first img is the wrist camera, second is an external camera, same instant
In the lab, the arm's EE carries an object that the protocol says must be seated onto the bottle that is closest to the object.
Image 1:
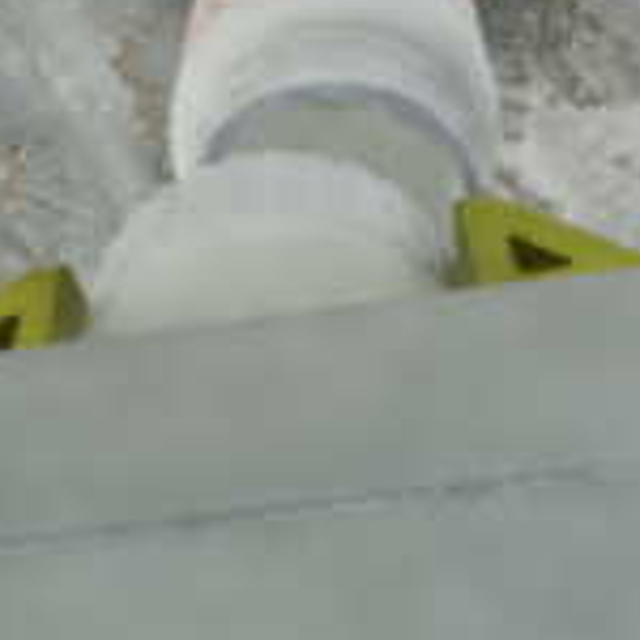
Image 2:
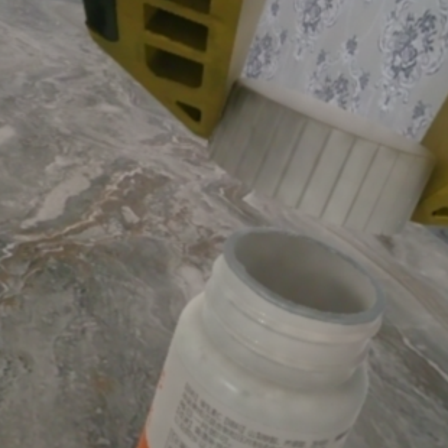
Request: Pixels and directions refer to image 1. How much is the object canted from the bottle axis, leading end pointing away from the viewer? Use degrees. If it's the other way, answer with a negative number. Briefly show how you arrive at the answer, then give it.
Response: If it were straight, the object would be seen about 34° from end-on
It's seen about 27° from end-on
Its tail end leans 34 - 27 = 7° toward the viewer, so its leading end points away from the viewer
So: 7

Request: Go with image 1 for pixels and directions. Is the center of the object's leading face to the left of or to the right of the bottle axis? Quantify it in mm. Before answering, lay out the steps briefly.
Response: Leading end at [279, 328], bottle at [335, 219]
Gap along the axis ≈ 18.3 mm
Pushed straight on, it lands at [283, 243]
Its miss has a component of 51.3 px to the left
Scale that way ≈ 8.34 px/mm
Offset = 51.3 / 8.34 = 6.2 mm
So: 6.2 mm left

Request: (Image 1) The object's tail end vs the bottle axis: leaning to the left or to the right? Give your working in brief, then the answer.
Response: Leading end at [279, 328]
10 mm back along its center line: [280, 372]
If it were straight, that would be at [276, 382]
The difference has a component of 3.7 px to the right
At about 9.63 px/mm, that's 3.7 / 9.63 = 0.4 mm
Its tail end leans asin(0.4 / 10) = 2° that way, so its leading end points to the left
So: Right

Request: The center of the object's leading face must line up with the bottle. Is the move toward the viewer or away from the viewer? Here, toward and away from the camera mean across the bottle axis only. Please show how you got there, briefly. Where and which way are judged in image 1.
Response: Image 1: leading end at [279, 328], bottle at [335, 219]
Image 2: leading end at [303, 185], bottle at [304, 268]
Let g be the gap along the axis, d the offset away from image 1's camera, and s the offset to the right in image 1
s ≈ -6.2 mm
In image 1 it looks 11.9 mm out along the axis: 0.5 g + 0.87 d + 0.03 s = 11.9
In image 2 it looks 15.1 mm out along the axis: 0.9 g - 0.43 d - 0.01 s = 15.1
Solving: g = 18.3 mm, d = 3.4 mm
So: Toward
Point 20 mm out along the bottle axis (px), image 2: [338, 184]
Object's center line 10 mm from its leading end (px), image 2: [323, 139]
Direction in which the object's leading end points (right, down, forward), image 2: [-0.34, 0.90, 0.26]
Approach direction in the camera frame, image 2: [-0.26, 0.89, 0.36]
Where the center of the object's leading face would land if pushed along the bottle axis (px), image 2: [273, 263]

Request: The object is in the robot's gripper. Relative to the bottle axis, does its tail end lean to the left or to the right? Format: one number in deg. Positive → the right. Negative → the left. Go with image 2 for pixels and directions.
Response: 3

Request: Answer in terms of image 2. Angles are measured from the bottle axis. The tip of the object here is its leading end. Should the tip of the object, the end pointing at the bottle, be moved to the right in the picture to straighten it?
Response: Yes
